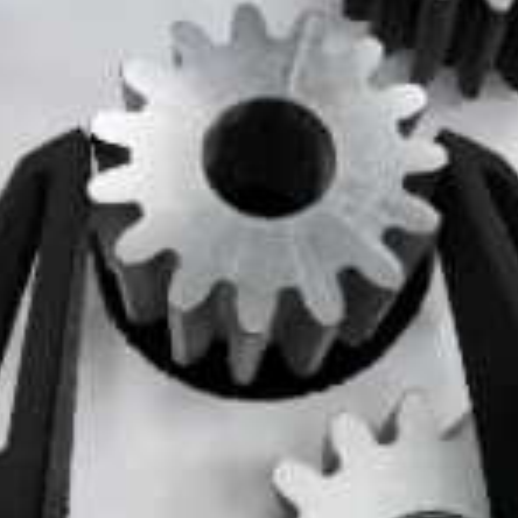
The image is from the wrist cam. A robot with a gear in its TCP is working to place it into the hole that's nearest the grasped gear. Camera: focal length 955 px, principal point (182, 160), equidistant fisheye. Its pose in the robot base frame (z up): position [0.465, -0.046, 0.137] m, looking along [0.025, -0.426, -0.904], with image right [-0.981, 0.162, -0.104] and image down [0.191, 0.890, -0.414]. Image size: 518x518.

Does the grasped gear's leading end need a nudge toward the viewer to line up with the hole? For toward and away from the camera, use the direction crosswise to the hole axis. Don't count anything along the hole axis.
no
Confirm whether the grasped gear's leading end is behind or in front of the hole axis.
in front
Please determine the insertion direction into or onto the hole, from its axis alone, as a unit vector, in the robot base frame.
[0.00, 0.00, -1.00]
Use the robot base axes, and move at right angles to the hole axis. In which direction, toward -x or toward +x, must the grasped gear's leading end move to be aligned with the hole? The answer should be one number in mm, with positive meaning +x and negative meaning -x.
-1.2
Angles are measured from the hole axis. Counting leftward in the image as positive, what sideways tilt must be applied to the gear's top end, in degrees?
4.9°
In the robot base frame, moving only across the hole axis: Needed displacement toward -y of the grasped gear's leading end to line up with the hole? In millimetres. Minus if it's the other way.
2.2
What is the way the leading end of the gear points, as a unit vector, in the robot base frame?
[0.08, -0.01, -1.00]
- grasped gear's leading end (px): (256, 234)
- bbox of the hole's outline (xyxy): [92, 76, 435, 397]
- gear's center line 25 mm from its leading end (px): (268, 160)
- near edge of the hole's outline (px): (276, 400)
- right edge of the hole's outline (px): (434, 212)
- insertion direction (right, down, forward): [0.10, 0.41, 0.90]
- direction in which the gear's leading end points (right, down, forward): [0.02, 0.42, 0.91]
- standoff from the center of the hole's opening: 3.7 mm
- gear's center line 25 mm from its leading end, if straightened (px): (249, 160)
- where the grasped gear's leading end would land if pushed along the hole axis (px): (257, 243)
